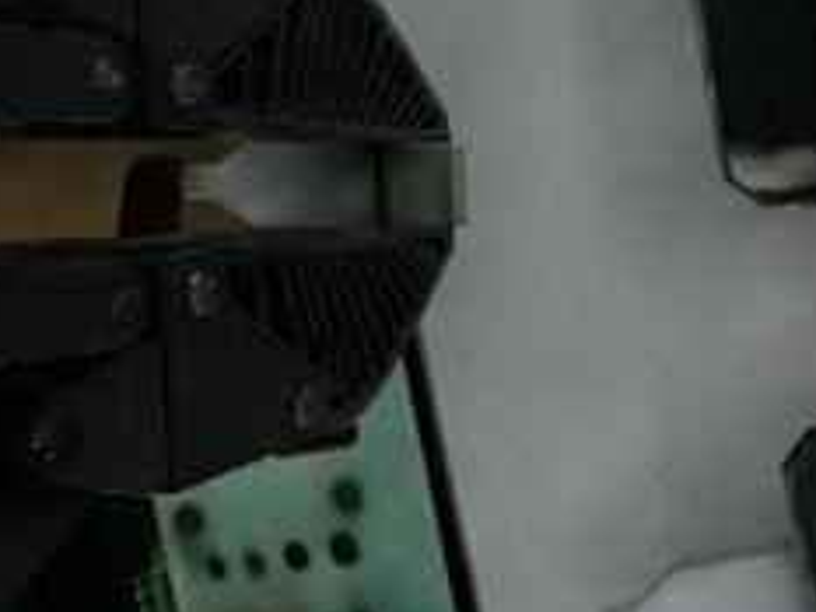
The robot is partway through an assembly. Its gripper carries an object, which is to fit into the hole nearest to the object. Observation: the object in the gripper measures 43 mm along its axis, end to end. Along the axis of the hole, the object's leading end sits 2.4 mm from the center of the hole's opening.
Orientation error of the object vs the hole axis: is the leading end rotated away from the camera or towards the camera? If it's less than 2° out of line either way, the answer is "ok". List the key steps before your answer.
If it were straight, the object would be seen about 53° from end-on
It's seen about 54° from end-on
Its back end leans 54 - 53 = 1° away from the camera, so its leading end points towards the camera
Final answer: ok
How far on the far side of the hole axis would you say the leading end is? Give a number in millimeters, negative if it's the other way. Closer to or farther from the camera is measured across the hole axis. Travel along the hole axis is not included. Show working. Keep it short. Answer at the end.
Leading end at [190, 182], hole at [149, 222]
Gap along the axis ≈ 2.4 mm
Pushed straight in, it lands at [176, 178]
Its miss has a component of 13.4 px away from the camera
Scale that way ≈ 4.69 px/mm
Offset = 13.4 / 4.69 = 2.9 mm
Final answer: 2.9
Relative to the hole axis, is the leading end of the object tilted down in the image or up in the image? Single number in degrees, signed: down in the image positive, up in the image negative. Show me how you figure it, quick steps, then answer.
Leading end at [190, 182]
30 mm back along its center line: [376, 185]
If it were straight, that would be at [368, 230]
The difference has a component of 46.0 px up in the image
At about 6.69 px/mm, that's 46.0 / 6.69 = 6.9 mm
Its back end leans asin(6.9 / 30) = 13° that way, so its leading end points down in the image
Final answer: 13
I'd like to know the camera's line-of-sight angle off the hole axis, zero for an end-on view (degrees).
52°
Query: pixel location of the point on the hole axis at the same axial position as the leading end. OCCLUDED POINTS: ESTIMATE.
[163, 226]
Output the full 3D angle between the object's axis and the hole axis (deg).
13°
